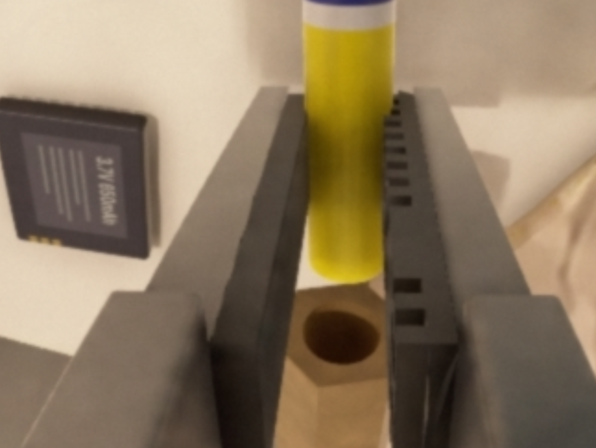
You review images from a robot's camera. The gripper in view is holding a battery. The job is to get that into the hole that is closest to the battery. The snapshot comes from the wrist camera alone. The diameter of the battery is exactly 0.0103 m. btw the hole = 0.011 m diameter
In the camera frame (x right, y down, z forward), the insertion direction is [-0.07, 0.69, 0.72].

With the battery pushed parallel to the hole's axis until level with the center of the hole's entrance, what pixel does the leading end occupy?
[343, 319]
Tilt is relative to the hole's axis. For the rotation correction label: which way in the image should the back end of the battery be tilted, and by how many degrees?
Right, 4°
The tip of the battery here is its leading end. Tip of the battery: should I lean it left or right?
Left.
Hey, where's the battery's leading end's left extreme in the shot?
[308, 264]
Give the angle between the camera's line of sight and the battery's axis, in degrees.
57°
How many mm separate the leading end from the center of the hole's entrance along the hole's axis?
11.7 mm
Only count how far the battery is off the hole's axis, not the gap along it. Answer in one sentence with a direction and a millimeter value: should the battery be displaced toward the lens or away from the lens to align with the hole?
It should be displaced 2.2 mm toward the lens.
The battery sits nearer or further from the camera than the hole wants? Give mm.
Further, 2.2 mm.
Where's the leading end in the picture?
[348, 265]
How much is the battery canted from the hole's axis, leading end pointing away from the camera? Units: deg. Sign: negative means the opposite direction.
-17
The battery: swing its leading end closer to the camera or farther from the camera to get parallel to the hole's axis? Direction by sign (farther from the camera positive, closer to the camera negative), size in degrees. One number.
17
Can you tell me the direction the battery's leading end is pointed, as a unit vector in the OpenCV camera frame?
[-0.01, 0.87, 0.49]
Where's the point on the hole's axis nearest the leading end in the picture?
[346, 278]
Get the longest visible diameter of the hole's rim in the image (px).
78 px
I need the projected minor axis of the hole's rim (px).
63 px
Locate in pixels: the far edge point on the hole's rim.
[344, 301]
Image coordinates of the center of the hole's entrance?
[341, 331]
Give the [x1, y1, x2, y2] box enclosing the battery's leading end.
[308, 245, 387, 288]
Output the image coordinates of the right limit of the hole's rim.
[381, 335]
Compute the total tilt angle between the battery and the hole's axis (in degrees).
17°
